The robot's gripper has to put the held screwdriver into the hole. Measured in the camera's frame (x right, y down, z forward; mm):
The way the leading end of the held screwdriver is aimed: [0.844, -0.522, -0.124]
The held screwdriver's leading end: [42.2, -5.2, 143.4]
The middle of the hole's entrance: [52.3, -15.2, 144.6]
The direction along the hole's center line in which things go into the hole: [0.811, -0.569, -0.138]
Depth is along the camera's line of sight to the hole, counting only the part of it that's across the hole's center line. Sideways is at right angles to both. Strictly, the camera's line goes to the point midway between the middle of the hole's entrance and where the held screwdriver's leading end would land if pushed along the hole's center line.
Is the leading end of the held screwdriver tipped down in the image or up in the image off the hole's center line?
Down
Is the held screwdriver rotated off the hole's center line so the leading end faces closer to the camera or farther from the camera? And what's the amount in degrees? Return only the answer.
1° farther
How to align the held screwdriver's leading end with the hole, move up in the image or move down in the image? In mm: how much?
2.8 mm up
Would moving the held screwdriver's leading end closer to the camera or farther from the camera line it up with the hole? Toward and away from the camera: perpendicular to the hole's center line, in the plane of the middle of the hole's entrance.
Farther
